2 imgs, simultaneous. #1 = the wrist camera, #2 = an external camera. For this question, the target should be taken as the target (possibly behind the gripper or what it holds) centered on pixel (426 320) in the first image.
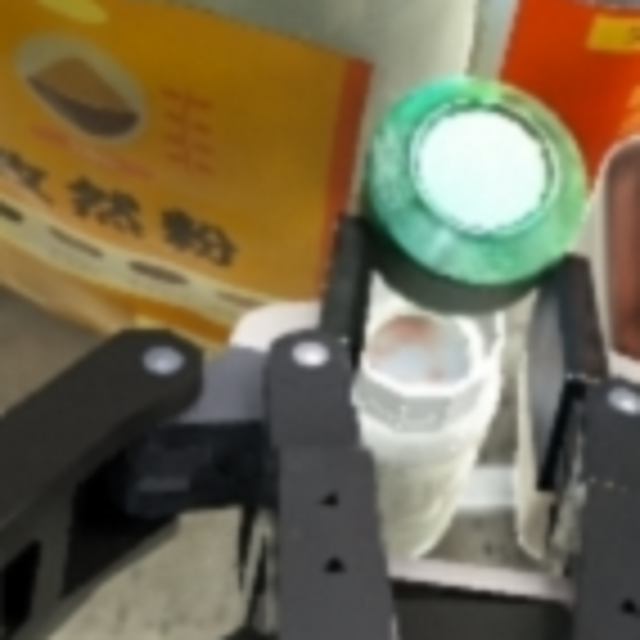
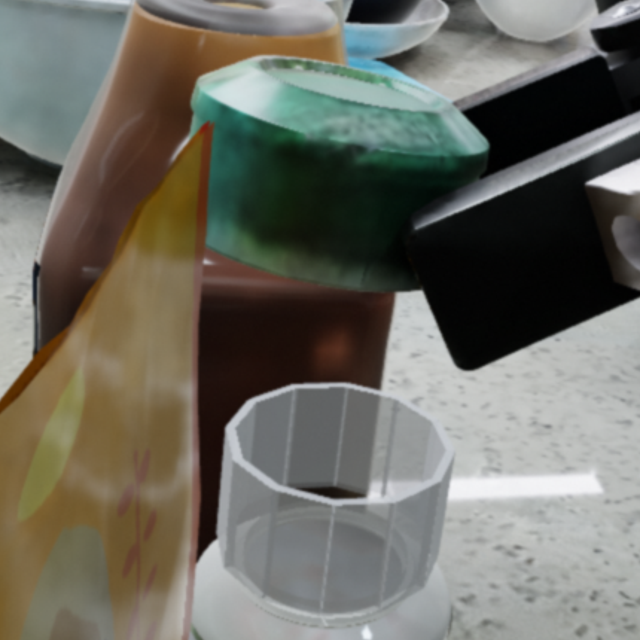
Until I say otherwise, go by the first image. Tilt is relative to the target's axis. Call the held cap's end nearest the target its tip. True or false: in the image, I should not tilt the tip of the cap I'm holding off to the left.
True
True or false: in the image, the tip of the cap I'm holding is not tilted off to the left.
False
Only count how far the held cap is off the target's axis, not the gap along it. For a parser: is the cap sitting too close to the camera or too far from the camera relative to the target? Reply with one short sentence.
It is too far from the camera.
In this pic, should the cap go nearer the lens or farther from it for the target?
Nearer
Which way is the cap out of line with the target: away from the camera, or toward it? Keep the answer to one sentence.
It is out of line away from the camera.
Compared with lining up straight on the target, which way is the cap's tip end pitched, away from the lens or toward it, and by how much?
Away from the lens, 5°
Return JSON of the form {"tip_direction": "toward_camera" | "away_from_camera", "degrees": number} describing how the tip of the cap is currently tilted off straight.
{"tip_direction": "away_from_camera", "degrees": 5}
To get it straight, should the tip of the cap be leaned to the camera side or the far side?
Lean it 5° to the camera side.
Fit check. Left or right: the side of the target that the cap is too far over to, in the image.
Right
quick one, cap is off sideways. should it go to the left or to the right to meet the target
to the left
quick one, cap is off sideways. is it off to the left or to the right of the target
to the right
